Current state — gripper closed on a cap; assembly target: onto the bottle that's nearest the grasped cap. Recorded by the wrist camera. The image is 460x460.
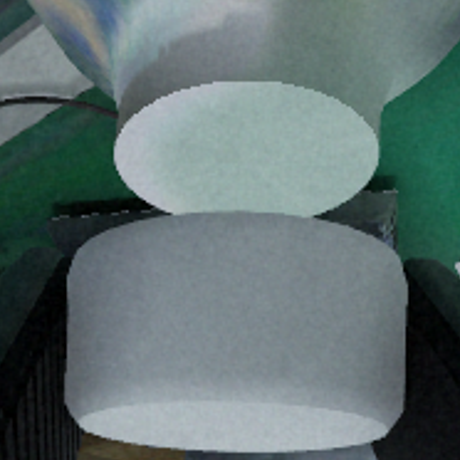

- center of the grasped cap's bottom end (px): [235, 275]
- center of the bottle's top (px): [245, 163]
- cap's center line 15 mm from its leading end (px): [232, 411]
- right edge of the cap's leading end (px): [403, 277]
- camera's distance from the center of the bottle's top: 10.9 cm
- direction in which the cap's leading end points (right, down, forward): [0.03, -0.98, 0.17]
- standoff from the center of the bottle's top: 14.9 mm
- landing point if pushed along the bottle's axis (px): [238, 153]
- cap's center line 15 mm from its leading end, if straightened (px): [232, 408]
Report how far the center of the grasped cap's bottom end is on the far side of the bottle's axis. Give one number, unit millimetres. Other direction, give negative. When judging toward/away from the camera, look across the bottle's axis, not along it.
-2.0
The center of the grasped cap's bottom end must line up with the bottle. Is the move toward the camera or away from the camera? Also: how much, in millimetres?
away, 2.0 mm
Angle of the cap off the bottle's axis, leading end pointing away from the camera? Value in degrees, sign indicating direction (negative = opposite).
-6
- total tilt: 6 degrees
